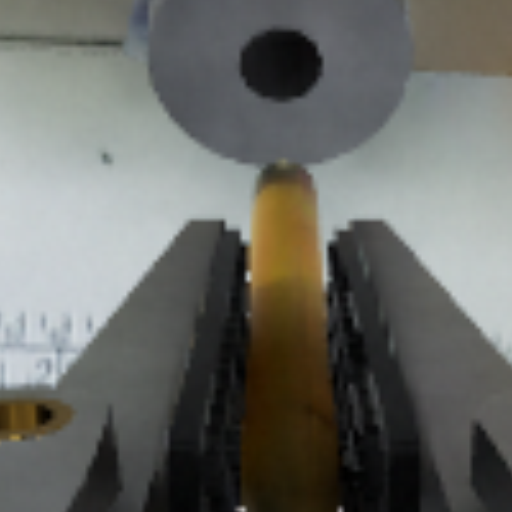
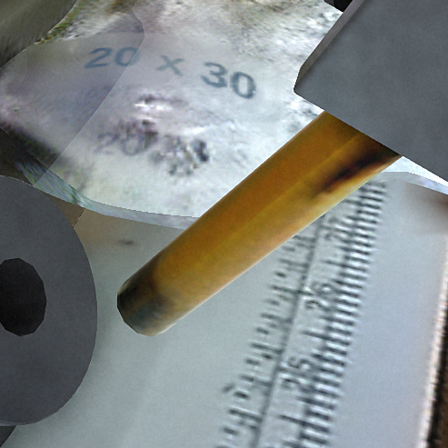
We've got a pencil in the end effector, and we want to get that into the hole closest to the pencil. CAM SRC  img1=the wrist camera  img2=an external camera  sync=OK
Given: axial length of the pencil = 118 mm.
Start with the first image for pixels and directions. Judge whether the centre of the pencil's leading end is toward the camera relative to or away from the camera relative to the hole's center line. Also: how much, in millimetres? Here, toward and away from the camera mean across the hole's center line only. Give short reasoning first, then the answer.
The first image: leading end at x=284, y=191, hole at x=280, y=65
The second image: leading end at x=141, y=309, hole at x=19, y=296
Let g be the gap along the axis, d the offset away from the first image's camera, and s the offset to the right in the first image
s ≈ 0.4 mm
In the first image it looks 21.2 mm out along the axis: 0.58 g + 0.81 d = 21.2
In the second image it looks 6.6 mm across the axis (down is positive): 0.76 d - 0.65 s = 6.6
Solving: g = 23.9 mm, d = 9.0 mm
Answer: away, 9.0 mm
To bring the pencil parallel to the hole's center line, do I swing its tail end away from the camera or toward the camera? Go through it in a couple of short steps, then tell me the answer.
If it were straight, the pencil would be seen about 42° from end-on
It's seen about 16° from end-on
Its tail end leans 42 - 16 = 26° toward the camera, so its leading end points away from the camera
Answer: away
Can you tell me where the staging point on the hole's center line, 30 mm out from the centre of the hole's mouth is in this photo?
x=282, y=175
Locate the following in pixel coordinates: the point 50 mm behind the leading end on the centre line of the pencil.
x=286, y=291
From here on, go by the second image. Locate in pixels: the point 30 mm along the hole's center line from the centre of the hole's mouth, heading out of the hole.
x=142, y=272
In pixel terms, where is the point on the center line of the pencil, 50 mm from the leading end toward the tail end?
x=332, y=156
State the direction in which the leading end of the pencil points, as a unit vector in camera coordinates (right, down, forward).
[-0.45, 0.45, 0.77]
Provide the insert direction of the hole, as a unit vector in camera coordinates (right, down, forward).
[-0.76, 0.17, 0.62]
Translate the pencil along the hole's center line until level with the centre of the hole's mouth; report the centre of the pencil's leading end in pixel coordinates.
x=46, y=324
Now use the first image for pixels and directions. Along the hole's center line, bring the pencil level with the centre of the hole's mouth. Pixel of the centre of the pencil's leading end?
x=283, y=106
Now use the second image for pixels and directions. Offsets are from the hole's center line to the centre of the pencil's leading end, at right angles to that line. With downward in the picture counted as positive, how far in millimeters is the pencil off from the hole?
+6.5 mm
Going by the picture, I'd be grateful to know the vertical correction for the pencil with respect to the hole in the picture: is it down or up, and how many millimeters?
Up, 6.5 mm
